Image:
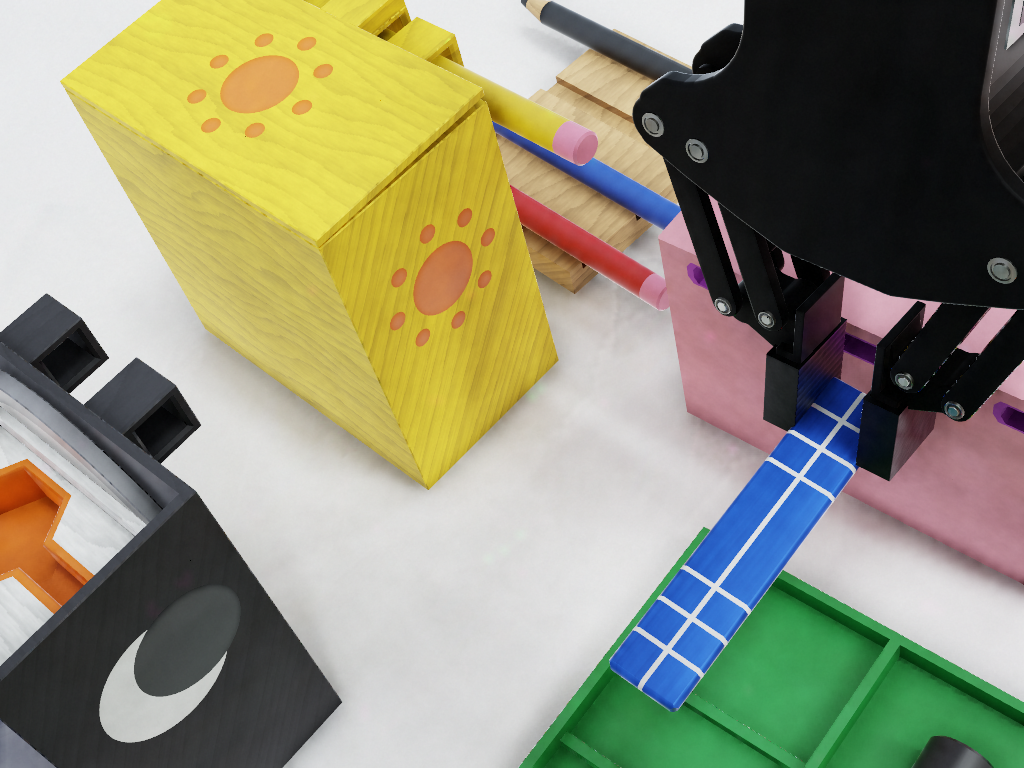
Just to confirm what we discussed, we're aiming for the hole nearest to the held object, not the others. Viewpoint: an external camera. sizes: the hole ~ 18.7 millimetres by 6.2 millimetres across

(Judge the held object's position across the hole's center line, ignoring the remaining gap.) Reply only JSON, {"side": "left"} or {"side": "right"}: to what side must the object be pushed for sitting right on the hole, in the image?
{"side": "left"}

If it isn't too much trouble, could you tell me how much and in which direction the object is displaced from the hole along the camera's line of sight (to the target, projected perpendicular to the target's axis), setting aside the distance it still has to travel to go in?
2.3 mm toward the camera

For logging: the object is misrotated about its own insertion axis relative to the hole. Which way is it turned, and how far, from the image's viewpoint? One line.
clockwise 8 degrees

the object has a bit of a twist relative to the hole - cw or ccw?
cw

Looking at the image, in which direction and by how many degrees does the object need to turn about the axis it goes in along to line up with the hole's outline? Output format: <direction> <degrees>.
counterclockwise 8

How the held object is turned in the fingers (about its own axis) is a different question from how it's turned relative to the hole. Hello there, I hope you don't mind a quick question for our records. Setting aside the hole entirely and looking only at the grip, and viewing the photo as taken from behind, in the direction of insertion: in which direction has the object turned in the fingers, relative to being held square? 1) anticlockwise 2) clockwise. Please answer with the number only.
2
